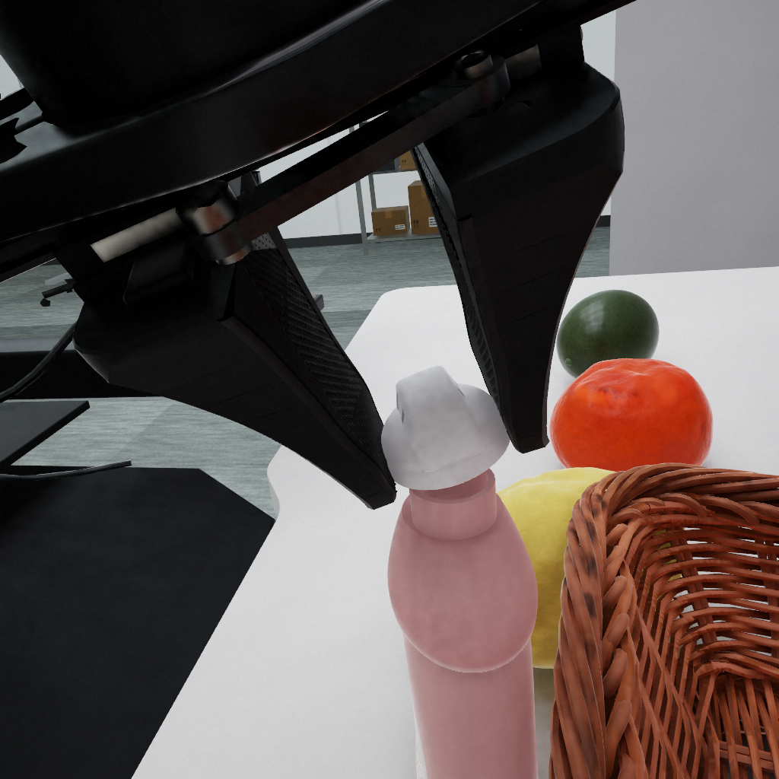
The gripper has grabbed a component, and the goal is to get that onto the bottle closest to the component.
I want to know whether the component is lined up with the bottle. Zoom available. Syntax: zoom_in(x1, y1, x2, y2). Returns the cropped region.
zoom_in(360, 350, 560, 550)
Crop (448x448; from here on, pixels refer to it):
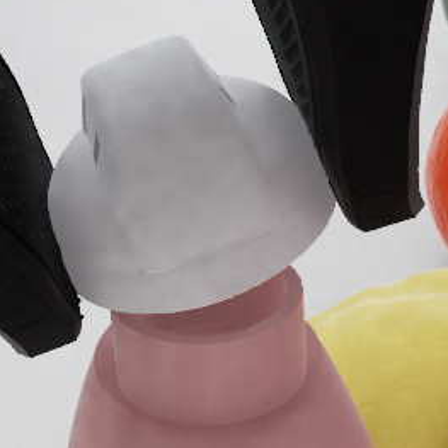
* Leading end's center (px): (199, 228)
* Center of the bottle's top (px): (204, 290)
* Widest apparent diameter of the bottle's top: 196 px
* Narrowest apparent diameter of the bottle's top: 102 px
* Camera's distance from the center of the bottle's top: 14.7 cm
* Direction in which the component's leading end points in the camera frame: [0.34, 0.84, 0.42]
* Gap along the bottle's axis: 4.7 mm
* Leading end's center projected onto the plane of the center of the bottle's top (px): (203, 269)
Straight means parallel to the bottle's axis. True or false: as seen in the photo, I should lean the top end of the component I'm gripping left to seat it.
False
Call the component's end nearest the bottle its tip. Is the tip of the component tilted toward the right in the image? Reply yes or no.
yes
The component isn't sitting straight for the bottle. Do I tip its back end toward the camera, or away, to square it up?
Away
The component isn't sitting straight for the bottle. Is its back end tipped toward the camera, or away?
Toward
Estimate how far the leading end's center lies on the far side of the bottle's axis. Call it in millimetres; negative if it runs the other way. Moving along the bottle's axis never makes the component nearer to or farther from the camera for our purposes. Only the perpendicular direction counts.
4.1
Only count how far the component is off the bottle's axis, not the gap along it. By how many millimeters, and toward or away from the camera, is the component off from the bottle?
4.1 mm away from the camera.
